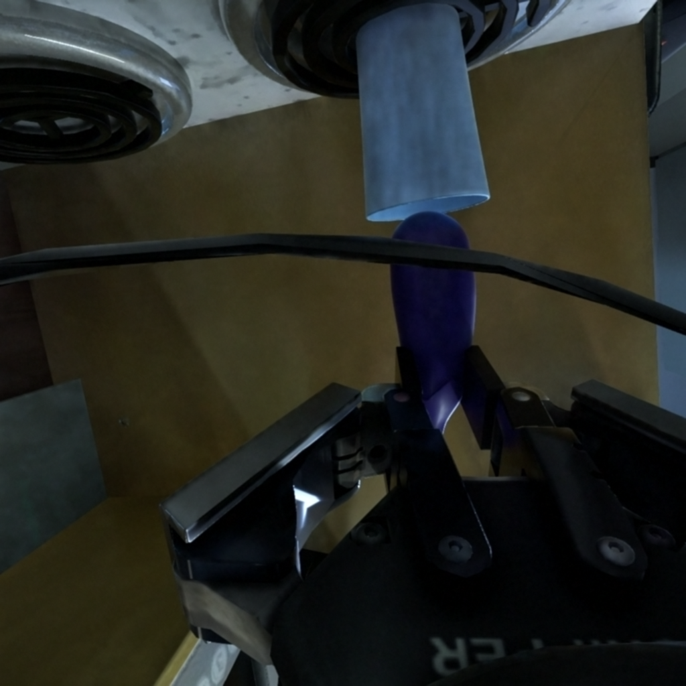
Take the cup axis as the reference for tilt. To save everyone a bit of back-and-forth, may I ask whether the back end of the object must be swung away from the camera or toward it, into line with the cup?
Away

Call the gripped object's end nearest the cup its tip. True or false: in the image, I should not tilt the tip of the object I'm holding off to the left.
False

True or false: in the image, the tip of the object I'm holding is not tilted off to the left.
True

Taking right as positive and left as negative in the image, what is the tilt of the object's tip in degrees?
2°

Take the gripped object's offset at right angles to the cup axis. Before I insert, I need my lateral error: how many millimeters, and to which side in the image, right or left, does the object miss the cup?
0.7 mm, left
